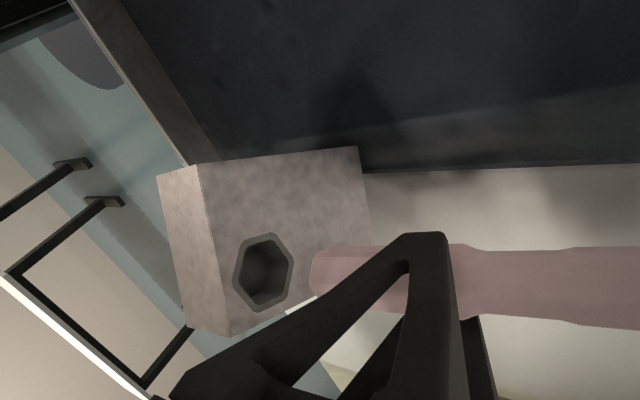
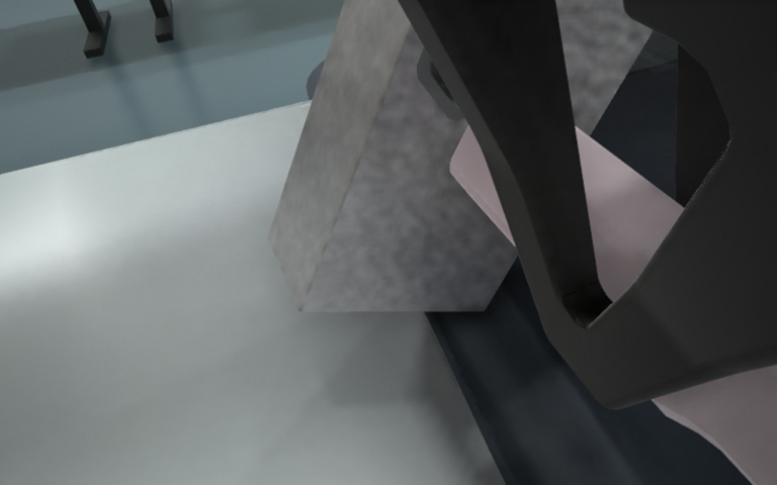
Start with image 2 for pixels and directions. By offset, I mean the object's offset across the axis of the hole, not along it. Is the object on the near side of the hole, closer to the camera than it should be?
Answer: Yes
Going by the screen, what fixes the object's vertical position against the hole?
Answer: Bring it higher
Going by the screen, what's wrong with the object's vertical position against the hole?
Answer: It's low
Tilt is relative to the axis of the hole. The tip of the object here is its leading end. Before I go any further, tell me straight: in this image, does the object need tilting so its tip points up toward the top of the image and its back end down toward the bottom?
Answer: No
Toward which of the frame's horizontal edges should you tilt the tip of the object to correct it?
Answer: Toward the bottom edge
